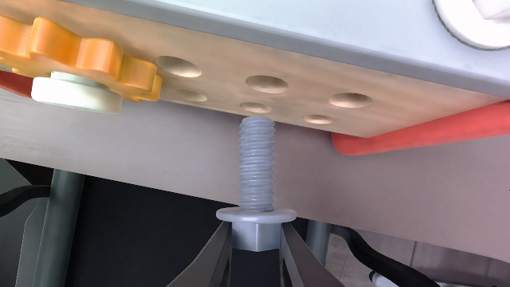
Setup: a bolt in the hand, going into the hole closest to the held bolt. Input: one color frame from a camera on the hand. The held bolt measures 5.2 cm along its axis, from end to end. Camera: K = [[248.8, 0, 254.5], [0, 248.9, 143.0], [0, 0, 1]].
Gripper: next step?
Swing the bolt's rear end 8° to the left, pivoting on its leading end. Shift the bolt 1.2 mm to the right and 11.9 mm toward the viewer. Then push it straight in.
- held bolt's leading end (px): (258, 120)
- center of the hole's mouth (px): (266, 84)
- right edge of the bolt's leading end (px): (274, 120)
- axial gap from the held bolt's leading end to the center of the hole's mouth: 11.9 mm
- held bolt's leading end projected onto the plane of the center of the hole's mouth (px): (262, 94)
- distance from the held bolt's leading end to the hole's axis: 11.9 mm
